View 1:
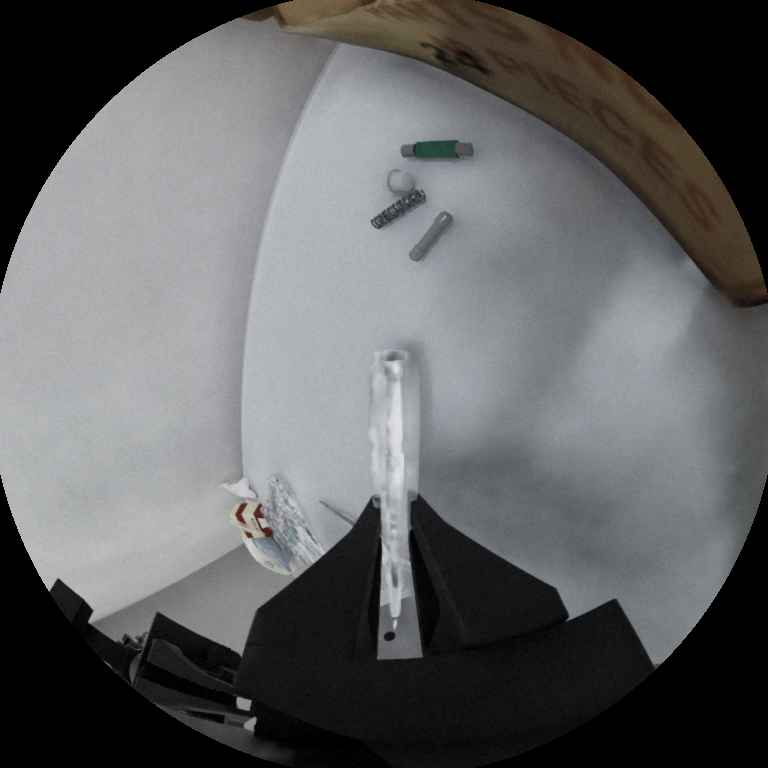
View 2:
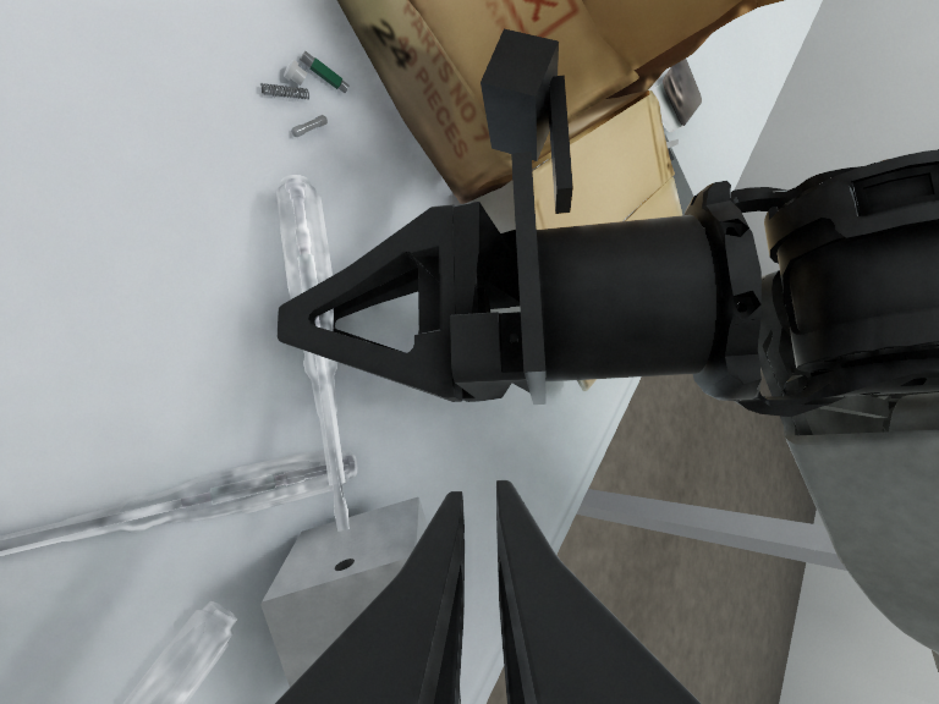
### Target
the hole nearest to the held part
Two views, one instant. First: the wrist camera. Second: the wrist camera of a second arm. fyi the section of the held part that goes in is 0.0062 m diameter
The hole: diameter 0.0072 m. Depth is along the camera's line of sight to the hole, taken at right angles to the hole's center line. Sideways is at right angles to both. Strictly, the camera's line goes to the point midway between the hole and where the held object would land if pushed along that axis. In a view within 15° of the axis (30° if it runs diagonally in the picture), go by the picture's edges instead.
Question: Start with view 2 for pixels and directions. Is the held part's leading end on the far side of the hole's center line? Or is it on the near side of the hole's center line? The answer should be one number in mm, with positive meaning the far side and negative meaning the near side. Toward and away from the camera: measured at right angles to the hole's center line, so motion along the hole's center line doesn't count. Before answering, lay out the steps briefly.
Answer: View 2: leading end at (343, 530), hole at (344, 564)
View 1: leading end at (394, 627), hole at (389, 636)
Let g be the gap along the axis, d the offset away from view 2's camera, and s the offset to the right in view 2
s ≈ 3.4 mm
In view 2 it looks 11.2 mm out along the axis: 0.91 g + 0.41 d = 11.2
In view 1 it looks 5.3 mm across the axis (right is positive): 1.0 d - 0.07 s = 5.3
Solving: g = 9.8 mm, d = 5.5 mm
So: 5.5
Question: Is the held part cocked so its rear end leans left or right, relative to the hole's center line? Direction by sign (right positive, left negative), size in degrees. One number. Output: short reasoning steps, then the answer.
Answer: Leading end at (343, 530)
50 mm back along its center line: (325, 397)
If it were straight, that would be at (302, 401)
The difference has a component of 24.5 px right
At about 2.82 px/mm, that's 24.5 / 2.82 = 8.7 mm
Its rear end leans asin(8.7 / 50) = 10° that way, so its leading end points left
So: 10
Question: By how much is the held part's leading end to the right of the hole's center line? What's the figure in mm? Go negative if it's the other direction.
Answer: 3.4
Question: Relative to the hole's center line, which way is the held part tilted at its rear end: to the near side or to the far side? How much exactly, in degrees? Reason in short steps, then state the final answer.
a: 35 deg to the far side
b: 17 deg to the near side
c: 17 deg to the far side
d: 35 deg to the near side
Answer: If it were straight, the held part would be seen about 69° from end-on
It's seen about 86° from end-on
Its rear end leans 86 - 69 = 17° to the far side, so its leading end points to the near side
So: c
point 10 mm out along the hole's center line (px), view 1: (383, 628)
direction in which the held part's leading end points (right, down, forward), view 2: [0.20, 0.95, -0.22]
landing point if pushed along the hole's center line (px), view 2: (351, 554)
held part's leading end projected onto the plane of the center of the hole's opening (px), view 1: (400, 635)
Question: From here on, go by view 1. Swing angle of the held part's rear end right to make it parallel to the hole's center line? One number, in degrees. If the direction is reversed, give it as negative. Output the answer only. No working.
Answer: -17
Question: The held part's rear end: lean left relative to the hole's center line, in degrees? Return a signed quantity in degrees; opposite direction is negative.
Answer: -17
